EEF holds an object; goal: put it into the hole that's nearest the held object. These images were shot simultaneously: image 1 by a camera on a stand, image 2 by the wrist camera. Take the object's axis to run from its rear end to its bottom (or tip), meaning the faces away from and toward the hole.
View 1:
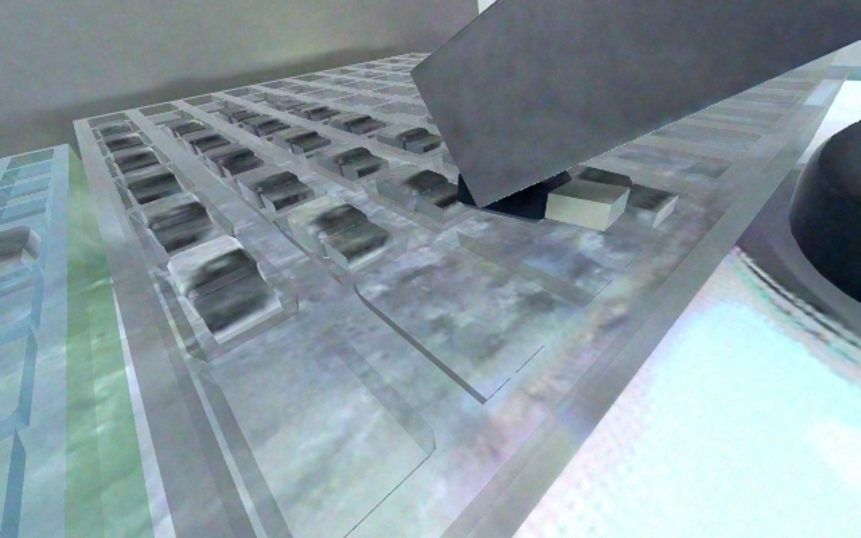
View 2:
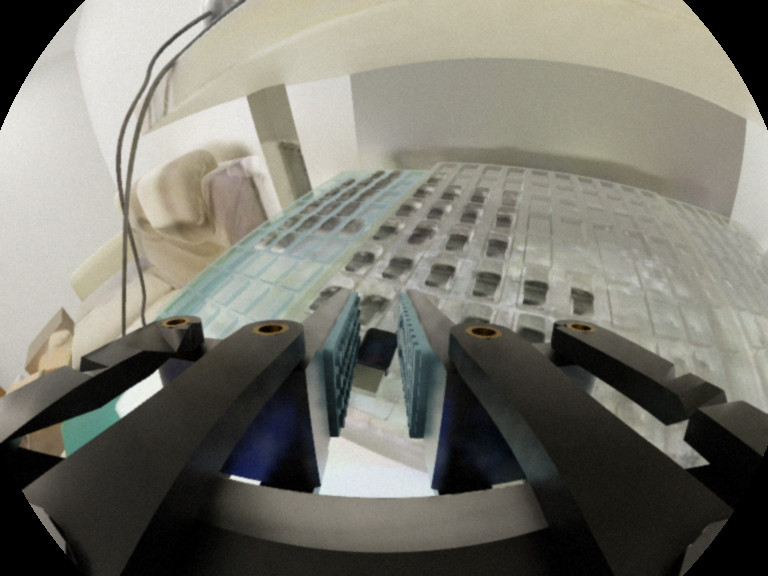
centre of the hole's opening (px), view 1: [540, 236]
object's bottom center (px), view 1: [534, 211]
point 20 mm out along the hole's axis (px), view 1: [551, 140]
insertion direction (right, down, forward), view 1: [0.08, 0.79, 0.60]
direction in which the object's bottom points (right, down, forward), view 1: [0.00, 0.88, 0.48]
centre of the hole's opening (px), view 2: [383, 378]
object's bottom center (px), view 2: [373, 366]
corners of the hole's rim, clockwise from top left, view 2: [381, 342], [421, 353], [385, 420], [343, 403]
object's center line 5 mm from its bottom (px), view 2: [373, 359]
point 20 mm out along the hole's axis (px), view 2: [374, 349]
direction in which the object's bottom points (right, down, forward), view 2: [-0.01, 0.75, 0.66]
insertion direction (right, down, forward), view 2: [0.17, 0.76, 0.63]
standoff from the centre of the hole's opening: 7.3 mm
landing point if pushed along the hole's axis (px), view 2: [377, 375]
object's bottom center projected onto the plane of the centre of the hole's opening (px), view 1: [530, 242]

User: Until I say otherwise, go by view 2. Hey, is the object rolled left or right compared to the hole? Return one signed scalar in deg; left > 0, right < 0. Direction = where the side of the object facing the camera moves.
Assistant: -9

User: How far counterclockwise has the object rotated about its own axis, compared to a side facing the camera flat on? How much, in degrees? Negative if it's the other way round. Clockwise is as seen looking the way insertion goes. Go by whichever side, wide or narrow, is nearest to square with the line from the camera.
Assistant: -21

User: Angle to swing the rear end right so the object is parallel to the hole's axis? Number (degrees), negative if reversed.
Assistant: -9

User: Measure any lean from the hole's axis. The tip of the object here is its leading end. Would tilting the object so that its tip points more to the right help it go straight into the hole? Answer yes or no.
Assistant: yes

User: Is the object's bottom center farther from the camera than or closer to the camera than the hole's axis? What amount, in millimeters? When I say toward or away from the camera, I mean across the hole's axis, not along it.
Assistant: farther, 2.3 mm

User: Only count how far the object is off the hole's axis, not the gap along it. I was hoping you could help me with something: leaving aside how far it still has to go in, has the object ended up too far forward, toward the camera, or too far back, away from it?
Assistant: back

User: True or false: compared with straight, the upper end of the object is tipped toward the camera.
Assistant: True

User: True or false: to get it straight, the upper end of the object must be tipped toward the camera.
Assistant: False

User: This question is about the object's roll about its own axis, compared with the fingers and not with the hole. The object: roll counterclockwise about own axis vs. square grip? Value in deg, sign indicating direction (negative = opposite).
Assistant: -18

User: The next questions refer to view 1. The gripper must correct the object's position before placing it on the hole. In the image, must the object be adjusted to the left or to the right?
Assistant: To the right
